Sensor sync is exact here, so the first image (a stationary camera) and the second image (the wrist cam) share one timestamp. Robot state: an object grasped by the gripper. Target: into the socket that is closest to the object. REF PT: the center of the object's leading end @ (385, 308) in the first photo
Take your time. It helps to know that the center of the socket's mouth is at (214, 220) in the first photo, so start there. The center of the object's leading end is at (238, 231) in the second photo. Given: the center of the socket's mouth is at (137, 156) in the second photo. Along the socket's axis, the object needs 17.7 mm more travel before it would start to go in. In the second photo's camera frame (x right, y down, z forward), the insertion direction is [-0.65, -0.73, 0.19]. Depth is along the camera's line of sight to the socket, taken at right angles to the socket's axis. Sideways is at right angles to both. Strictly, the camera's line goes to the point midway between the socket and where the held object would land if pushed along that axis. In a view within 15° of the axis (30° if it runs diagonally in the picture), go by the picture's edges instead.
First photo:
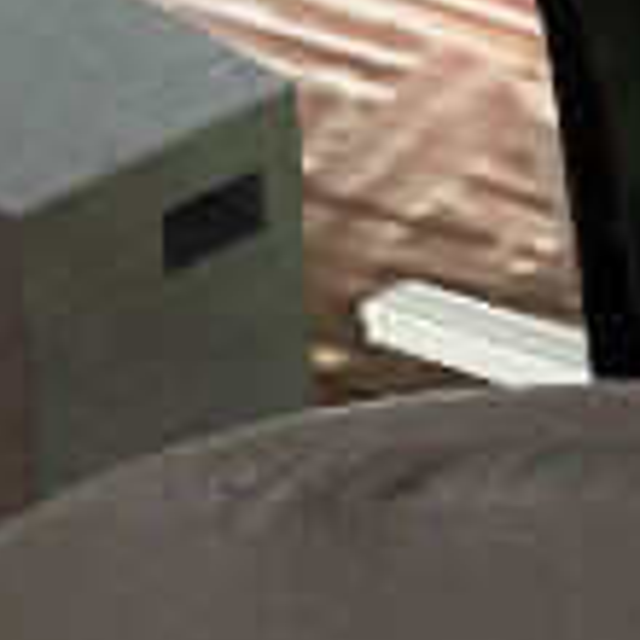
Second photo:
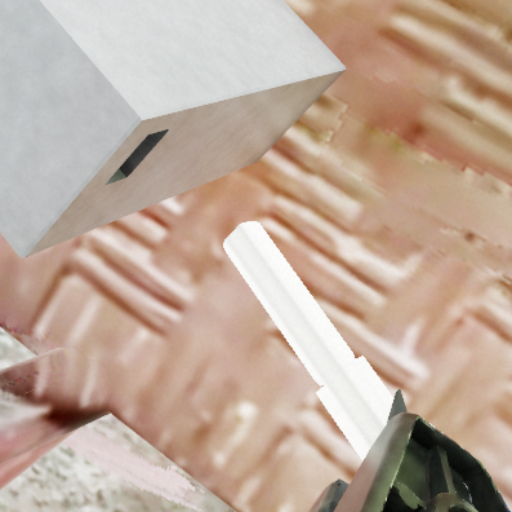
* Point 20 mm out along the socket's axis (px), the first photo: (371, 314)
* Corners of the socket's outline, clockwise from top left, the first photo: (160, 213), (262, 164), (266, 227), (165, 276)
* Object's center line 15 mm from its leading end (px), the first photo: (507, 347)
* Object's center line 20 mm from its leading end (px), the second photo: (321, 349)
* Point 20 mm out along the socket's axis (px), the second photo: (227, 262)
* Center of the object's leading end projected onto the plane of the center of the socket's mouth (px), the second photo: (158, 138)
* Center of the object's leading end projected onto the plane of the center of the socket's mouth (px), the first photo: (247, 226)

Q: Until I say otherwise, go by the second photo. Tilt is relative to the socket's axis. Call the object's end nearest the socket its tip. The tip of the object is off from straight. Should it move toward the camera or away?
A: toward

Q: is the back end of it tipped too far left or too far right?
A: left

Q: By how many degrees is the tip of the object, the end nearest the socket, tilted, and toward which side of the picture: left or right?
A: 5.3° to the right

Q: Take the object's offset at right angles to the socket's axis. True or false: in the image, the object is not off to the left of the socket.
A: True
